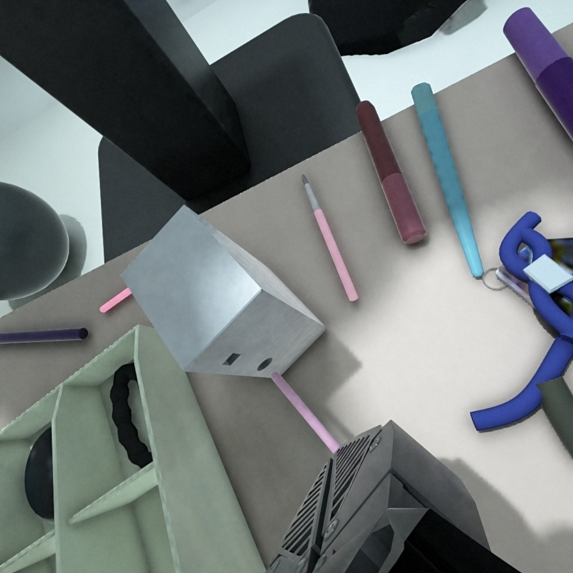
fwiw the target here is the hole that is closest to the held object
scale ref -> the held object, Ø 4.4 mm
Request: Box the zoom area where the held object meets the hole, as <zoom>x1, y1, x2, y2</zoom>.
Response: <zoom>230, 330, 330, 430</zoom>
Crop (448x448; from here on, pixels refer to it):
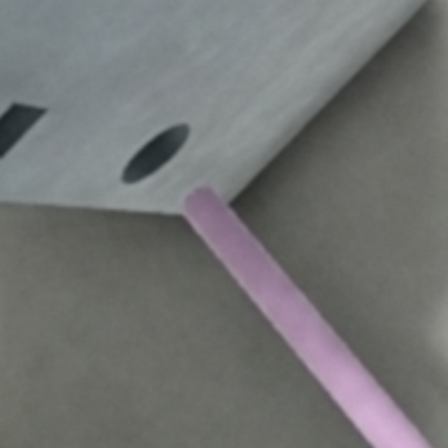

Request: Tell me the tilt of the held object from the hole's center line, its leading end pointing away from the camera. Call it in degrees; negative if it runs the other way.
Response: 10.4

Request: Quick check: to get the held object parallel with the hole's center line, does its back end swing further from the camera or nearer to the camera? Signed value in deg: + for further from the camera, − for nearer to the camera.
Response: 10.4

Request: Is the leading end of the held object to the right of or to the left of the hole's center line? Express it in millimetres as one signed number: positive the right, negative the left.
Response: 0

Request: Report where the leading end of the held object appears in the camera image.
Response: (194, 196)

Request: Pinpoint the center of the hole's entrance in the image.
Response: (155, 154)

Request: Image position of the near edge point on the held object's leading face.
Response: (188, 189)

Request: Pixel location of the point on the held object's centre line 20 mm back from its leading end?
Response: (300, 323)

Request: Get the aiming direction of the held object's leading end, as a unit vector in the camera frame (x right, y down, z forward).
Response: [-0.60, -0.54, 0.59]

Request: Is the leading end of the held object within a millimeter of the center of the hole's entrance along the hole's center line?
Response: No

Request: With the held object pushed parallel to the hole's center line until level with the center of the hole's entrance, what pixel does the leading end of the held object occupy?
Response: (159, 153)

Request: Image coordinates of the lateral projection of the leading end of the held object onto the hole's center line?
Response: (190, 197)

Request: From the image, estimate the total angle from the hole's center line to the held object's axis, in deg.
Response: 10.4
